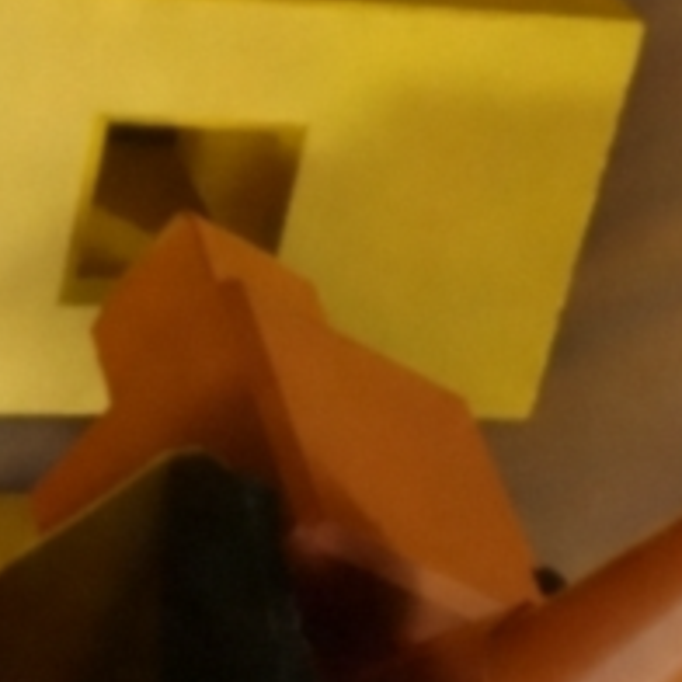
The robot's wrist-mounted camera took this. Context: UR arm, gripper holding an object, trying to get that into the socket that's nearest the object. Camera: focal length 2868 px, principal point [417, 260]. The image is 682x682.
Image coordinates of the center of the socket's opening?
[182, 214]
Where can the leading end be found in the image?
[190, 271]
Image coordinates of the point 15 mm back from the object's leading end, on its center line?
[256, 473]
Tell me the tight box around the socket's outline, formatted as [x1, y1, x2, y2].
[70, 123, 295, 300]
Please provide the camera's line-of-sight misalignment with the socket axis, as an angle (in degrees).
35
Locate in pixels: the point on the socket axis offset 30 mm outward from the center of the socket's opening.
[367, 592]
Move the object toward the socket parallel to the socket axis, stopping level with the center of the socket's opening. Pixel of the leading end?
[177, 245]
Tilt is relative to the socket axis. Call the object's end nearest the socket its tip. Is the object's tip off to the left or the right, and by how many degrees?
The right, 5°
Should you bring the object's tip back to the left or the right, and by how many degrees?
The left, 5°
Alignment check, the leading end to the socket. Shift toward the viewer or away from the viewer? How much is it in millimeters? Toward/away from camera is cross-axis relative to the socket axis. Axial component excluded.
2 mm toward
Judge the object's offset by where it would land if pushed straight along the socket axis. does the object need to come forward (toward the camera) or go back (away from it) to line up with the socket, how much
forward, 2 mm
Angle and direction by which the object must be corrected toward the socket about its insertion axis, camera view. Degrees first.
26° counterclockwise
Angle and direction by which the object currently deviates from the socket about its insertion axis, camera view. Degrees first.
26° clockwise
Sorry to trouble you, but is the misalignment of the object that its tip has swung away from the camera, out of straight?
No
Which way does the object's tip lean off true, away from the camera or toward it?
Toward
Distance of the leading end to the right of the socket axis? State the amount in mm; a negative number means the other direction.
-1
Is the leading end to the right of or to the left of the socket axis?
left
